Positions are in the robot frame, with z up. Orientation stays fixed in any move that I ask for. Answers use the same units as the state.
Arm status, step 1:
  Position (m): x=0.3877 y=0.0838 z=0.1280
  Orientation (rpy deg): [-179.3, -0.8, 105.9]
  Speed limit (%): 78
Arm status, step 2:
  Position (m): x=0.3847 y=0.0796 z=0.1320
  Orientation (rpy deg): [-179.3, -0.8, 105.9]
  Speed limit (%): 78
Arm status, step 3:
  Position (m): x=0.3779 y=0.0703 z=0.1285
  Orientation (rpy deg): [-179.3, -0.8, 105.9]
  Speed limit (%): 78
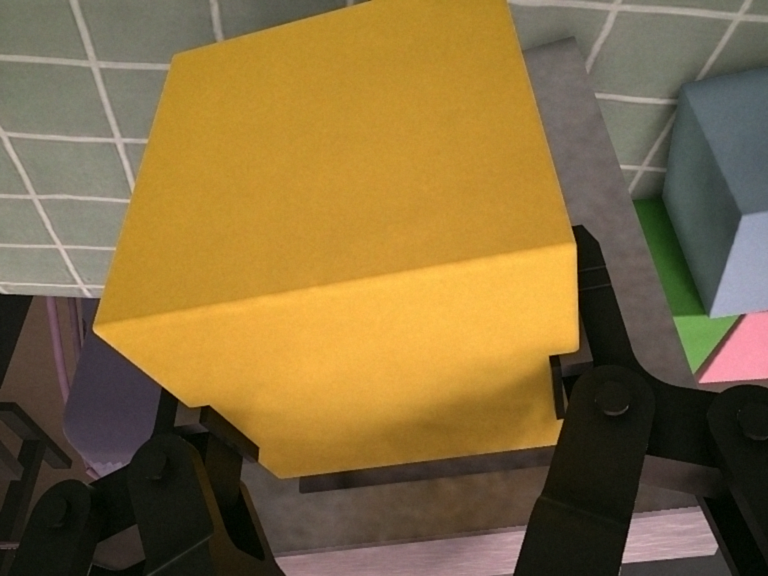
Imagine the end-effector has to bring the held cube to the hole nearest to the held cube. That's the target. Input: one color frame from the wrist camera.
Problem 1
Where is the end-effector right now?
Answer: x=0.3779 y=0.0703 z=0.1285
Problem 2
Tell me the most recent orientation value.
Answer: [-179.3, -0.8, 105.9]
